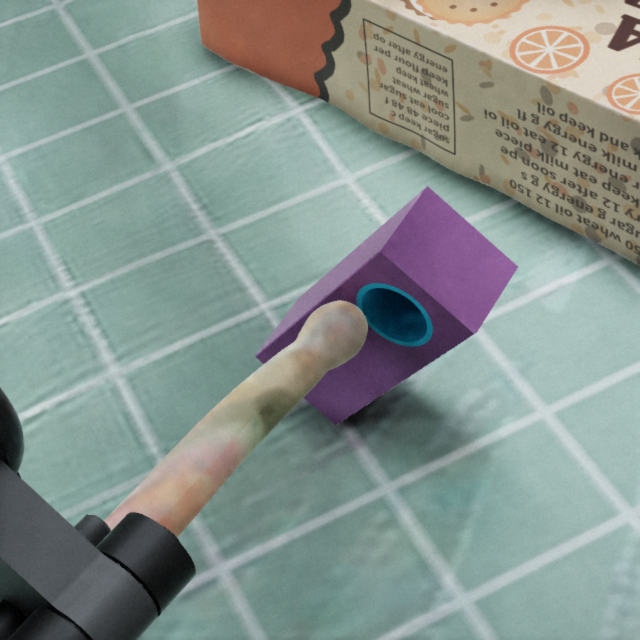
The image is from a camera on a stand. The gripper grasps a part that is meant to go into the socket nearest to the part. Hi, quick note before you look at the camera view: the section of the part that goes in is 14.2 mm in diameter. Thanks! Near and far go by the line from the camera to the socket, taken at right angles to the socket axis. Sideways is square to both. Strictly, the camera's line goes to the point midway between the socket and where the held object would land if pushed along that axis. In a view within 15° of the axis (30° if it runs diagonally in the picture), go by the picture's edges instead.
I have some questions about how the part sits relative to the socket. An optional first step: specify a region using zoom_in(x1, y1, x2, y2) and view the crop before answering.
zoom_in(200, 220, 510, 530)
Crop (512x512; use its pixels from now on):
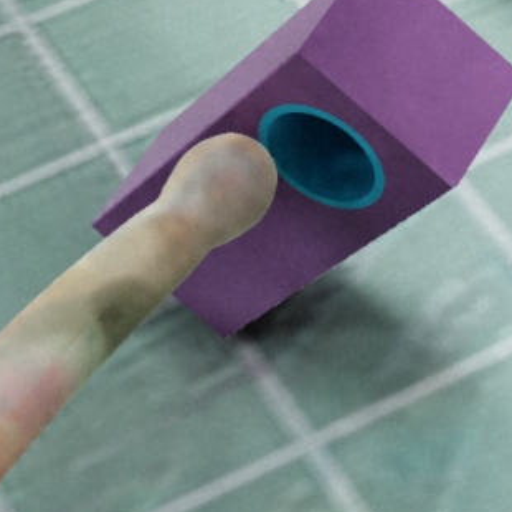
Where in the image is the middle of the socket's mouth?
(320, 157)
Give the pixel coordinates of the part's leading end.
(257, 150)
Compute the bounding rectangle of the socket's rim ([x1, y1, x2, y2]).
[267, 112, 374, 201]
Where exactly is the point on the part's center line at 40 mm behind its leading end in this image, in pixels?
(87, 332)
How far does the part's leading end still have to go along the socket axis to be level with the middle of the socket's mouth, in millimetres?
2 mm
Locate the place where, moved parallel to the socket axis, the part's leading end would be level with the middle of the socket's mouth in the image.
(264, 140)
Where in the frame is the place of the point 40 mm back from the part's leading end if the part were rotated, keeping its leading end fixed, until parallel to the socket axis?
(116, 349)
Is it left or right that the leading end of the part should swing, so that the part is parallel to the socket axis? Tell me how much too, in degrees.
Left, 7°
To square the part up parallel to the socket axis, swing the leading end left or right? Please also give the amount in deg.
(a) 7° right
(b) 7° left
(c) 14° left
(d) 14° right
b
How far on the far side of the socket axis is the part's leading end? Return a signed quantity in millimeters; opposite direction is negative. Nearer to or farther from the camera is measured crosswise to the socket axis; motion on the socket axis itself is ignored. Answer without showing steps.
5
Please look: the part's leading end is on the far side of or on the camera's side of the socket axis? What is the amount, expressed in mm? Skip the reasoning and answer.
Far side, 5 mm
